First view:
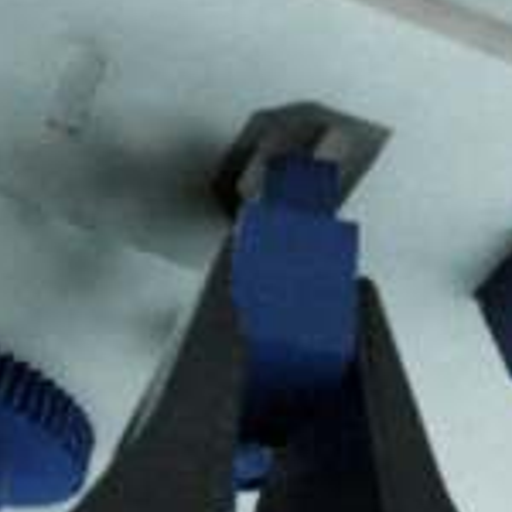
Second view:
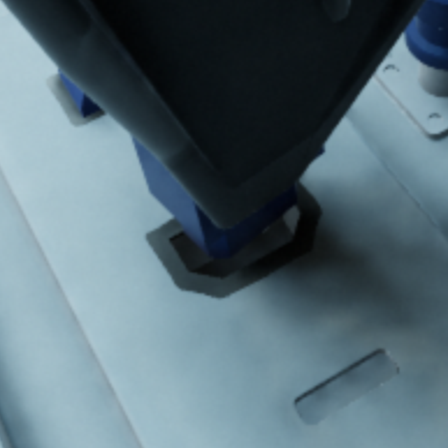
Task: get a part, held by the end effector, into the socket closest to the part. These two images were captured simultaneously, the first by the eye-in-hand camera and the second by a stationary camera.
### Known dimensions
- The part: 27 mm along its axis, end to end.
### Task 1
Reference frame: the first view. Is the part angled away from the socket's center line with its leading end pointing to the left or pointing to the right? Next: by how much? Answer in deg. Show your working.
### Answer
Leading end at (289, 203)
20 mm back along its center line: (272, 343)
If it were straight, that would be at (271, 344)
The difference has a component of 1.0 px to the right
At about 9.83 px/mm, that's 1.0 / 9.83 = 0.1 mm
Its back end leans asin(0.1 / 20) = 0° that way
=> 0°

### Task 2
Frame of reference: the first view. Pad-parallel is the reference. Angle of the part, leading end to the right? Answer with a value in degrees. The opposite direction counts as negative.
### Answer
0

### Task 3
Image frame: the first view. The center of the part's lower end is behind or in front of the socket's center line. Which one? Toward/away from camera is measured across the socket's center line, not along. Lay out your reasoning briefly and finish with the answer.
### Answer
The first view: leading end at (289, 203), socket at (290, 174)
The second view: leading end at (246, 212), socket at (240, 233)
Let g be the gap along the axis, d the offset away from the first view's camera, and s the offset to the right in the first view
s ≈ 0.3 mm
In the first view it looks 3.5 mm out along the axis: 0.72 g + 0.69 d = 3.5
In the second view it looks 1.3 mm across the axis (right is positive): 0.78 d - 0.62 s = 1.3
Solving: g = 3.0 mm, d = 1.9 mm
=> Behind

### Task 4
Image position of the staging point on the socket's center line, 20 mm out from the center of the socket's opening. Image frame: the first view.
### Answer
(273, 311)

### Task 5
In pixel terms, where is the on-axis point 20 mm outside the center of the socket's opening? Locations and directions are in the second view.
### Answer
(224, 153)

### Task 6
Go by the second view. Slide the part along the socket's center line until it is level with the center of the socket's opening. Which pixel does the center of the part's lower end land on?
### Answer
(248, 223)

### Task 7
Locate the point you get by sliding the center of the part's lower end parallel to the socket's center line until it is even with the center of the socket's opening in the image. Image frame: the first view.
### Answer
(291, 185)
